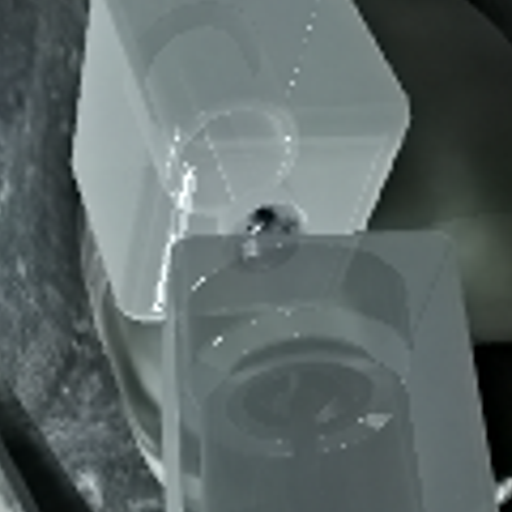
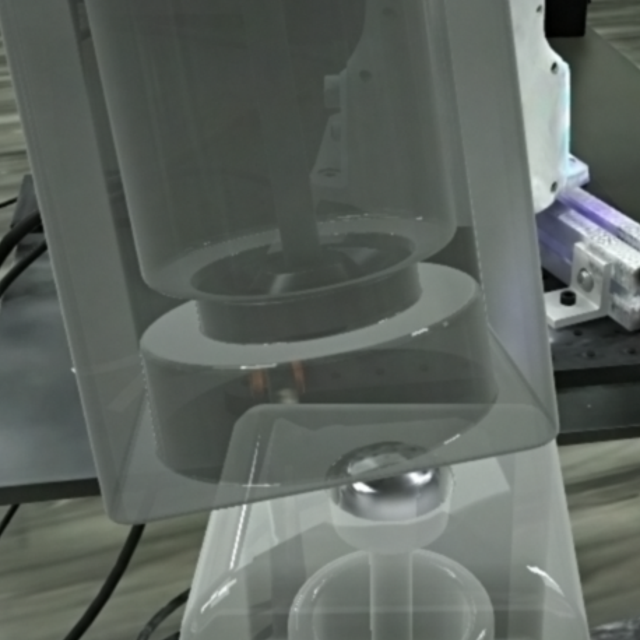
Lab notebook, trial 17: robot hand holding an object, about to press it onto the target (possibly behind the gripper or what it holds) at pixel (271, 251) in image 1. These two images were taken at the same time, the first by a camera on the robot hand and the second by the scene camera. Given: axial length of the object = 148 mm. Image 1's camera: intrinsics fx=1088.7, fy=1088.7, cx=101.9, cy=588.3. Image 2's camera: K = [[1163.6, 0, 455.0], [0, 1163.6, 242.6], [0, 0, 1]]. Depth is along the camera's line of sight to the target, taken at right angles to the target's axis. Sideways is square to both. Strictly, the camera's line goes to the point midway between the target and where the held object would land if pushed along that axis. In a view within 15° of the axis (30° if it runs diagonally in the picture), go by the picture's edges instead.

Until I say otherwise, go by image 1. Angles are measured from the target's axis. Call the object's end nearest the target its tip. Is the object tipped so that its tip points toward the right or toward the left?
Its tip points toward the right.
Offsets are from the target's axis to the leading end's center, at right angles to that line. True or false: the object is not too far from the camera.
False
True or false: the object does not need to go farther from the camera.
True
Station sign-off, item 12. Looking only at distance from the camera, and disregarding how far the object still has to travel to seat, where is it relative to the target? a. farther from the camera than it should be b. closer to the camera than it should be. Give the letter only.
a
